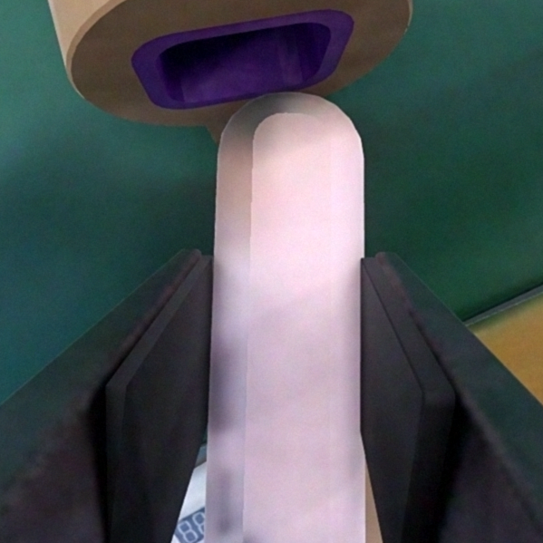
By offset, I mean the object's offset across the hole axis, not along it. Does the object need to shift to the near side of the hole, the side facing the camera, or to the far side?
near

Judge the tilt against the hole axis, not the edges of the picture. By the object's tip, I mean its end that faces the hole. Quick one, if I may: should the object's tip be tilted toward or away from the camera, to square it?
Toward

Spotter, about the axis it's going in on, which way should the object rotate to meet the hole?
Clockwise

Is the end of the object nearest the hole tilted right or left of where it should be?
right

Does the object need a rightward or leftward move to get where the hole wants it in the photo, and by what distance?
Leftward, 7 mm

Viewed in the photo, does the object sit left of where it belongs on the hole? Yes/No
No

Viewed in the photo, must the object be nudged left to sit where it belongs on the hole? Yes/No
Yes

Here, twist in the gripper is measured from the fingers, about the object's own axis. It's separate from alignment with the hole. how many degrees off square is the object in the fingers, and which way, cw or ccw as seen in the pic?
3° cw

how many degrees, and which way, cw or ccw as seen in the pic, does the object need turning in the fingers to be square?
3° ccw

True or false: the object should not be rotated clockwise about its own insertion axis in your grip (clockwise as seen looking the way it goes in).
True
